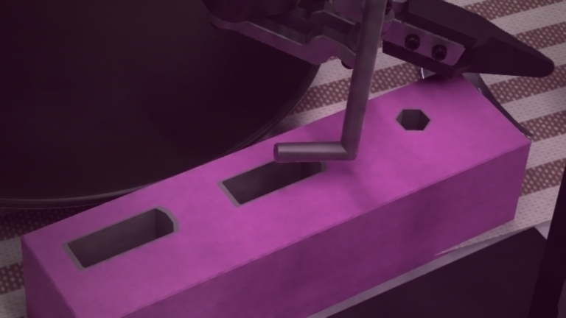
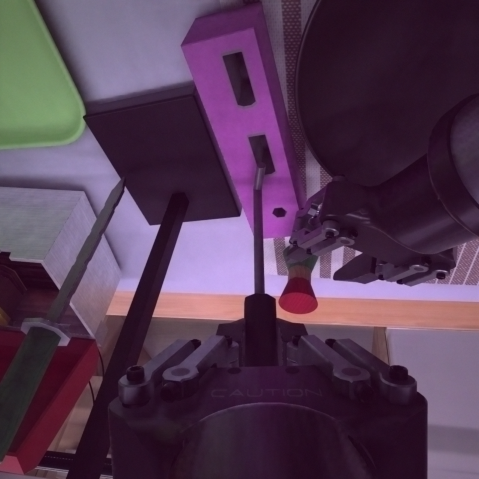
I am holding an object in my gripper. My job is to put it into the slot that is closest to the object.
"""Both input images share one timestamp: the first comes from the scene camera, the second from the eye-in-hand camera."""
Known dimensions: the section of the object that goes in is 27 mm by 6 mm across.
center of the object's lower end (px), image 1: (315, 159)
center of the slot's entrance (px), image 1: (274, 175)
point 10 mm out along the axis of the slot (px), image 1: (276, 153)
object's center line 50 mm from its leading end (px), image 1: (338, 25)
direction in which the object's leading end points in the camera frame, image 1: [-0.13, 0.81, 0.58]
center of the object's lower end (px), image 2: (259, 175)
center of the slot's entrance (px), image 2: (262, 155)
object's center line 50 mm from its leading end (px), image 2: (260, 234)
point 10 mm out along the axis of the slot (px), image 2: (260, 165)
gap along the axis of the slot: 5.9 mm
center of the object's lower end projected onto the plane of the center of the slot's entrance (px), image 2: (259, 170)
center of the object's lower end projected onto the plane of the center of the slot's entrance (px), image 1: (314, 172)

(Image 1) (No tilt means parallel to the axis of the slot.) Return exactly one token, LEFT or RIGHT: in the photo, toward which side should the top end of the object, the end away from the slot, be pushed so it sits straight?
LEFT

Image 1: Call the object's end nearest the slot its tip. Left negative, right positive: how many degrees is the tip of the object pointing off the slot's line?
-3°

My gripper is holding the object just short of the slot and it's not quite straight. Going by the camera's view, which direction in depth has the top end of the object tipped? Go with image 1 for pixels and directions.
Away from the camera

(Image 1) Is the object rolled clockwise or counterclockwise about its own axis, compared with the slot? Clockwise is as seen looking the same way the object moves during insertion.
clockwise

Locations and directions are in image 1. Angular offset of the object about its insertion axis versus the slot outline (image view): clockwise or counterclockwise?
clockwise

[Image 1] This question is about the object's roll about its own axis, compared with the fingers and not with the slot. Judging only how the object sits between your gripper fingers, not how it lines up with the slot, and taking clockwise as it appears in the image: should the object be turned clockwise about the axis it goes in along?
No

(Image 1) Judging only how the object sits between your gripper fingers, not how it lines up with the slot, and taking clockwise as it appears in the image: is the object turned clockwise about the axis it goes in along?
Yes

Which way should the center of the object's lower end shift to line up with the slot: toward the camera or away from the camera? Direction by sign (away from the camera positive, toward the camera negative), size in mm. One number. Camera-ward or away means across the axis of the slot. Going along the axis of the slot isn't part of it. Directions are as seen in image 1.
-3.1
